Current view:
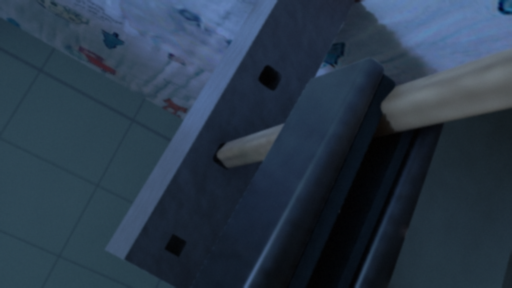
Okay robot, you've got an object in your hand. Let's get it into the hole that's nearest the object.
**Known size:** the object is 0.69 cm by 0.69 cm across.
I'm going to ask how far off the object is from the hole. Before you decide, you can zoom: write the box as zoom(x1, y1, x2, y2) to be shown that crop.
zoom(180, 100, 280, 200)
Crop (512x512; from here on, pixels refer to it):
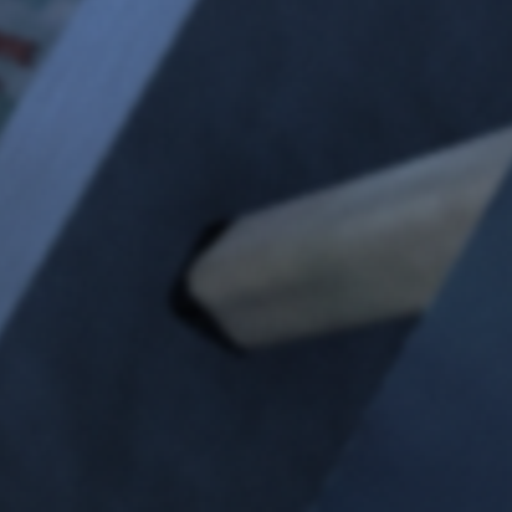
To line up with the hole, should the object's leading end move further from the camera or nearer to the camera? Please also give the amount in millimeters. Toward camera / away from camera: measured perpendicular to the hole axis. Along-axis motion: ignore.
3.6 mm further
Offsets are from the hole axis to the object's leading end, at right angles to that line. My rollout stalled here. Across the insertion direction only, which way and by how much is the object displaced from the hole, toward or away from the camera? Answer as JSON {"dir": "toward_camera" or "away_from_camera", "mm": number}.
{"dir": "toward_camera", "mm": 3.6}
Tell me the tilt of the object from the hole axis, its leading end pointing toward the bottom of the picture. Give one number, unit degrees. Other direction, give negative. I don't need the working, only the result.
-1
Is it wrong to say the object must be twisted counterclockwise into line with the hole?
No
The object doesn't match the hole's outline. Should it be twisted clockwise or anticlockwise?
anticlockwise
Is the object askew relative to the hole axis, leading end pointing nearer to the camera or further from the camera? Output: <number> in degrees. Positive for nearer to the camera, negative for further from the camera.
1
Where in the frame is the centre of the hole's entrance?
[235, 289]
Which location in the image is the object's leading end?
[238, 285]
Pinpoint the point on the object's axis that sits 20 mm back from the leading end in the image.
[362, 251]
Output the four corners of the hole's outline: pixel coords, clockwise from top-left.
[215, 210], [308, 271], [254, 368], [159, 307]
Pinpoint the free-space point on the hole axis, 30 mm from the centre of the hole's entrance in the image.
[408, 233]
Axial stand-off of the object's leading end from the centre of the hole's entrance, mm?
10.4 mm
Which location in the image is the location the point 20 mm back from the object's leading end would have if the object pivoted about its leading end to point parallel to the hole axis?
[356, 247]
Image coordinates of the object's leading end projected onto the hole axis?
[289, 272]
